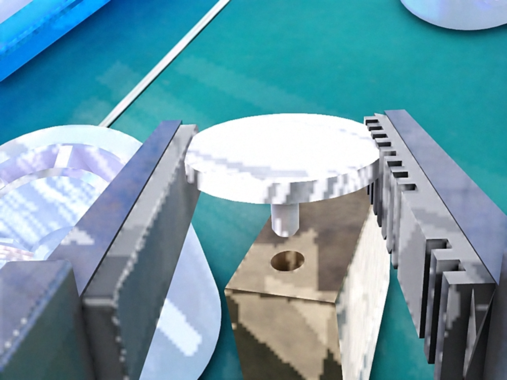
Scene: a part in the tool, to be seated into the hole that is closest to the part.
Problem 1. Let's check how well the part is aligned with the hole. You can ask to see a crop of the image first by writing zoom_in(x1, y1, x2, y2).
zoom_in(140, 80, 370, 310)
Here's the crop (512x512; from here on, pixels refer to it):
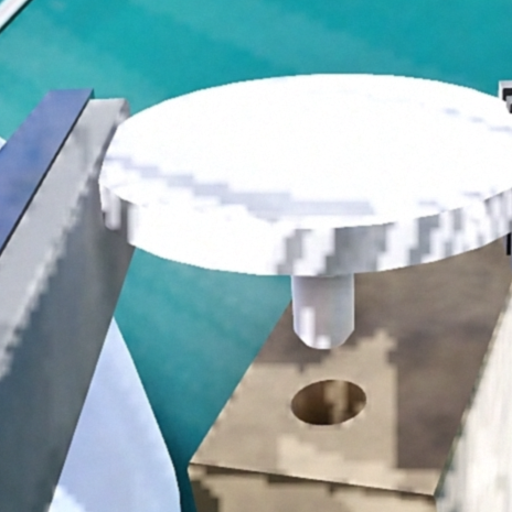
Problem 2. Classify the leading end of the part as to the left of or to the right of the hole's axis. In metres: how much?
right, 0.0004 m
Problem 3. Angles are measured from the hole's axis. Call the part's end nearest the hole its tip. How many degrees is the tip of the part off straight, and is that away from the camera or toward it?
5°, toward the camera
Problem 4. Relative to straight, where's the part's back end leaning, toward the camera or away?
It's leaning away from the camera.
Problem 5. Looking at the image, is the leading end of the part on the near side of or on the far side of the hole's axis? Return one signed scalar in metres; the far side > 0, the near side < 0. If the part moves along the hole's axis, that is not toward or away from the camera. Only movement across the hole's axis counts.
0.0018
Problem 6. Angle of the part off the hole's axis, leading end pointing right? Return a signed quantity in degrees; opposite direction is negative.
-5
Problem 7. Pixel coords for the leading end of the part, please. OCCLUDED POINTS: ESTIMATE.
x=324, y=339
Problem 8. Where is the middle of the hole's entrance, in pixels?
x=328, y=401
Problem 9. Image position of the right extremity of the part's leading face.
x=354, y=337
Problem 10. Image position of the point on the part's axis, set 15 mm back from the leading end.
x=317, y=155
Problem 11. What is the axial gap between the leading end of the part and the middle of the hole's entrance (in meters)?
0.0046 m
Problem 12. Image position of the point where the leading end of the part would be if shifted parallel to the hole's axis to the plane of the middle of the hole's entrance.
x=331, y=387
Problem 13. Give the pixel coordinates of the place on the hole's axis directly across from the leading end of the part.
x=321, y=353
